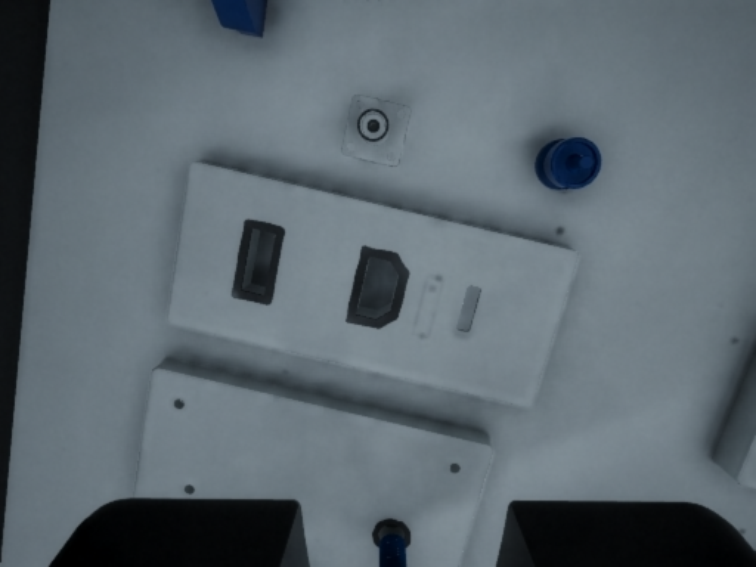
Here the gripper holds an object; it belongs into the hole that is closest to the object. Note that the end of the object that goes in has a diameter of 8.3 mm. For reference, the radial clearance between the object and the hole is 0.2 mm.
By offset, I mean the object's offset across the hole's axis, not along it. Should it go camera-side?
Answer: No.
